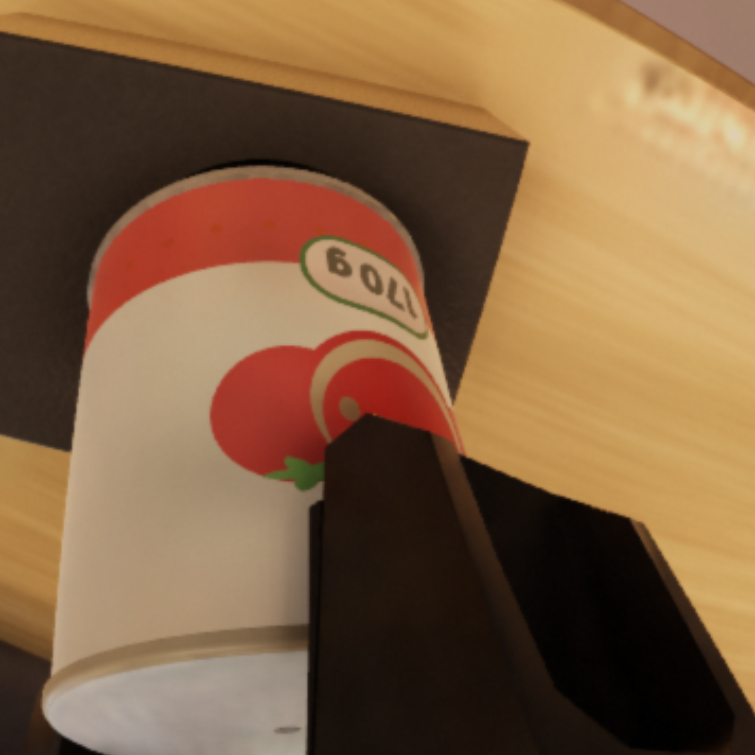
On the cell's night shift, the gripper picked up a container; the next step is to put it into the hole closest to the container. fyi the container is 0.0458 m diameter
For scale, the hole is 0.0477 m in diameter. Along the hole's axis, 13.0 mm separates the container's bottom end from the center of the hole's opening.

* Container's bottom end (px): [256, 298]
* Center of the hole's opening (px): [262, 310]
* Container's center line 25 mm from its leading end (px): [265, 449]
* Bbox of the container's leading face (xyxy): [89, 163, 421, 399]
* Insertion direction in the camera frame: [-0.03, -0.23, 0.97]
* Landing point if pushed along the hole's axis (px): [260, 266]

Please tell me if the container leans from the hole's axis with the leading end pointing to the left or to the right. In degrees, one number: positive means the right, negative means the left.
-7

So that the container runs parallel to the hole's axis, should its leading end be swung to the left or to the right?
Right

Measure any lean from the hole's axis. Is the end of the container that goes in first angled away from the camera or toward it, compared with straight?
toward

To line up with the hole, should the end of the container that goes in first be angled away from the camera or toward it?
away

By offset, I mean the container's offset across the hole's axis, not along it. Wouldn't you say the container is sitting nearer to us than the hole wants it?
Yes

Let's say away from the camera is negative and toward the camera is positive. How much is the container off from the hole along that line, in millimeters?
+7.2 mm

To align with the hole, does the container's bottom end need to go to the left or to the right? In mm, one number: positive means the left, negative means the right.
-1.1
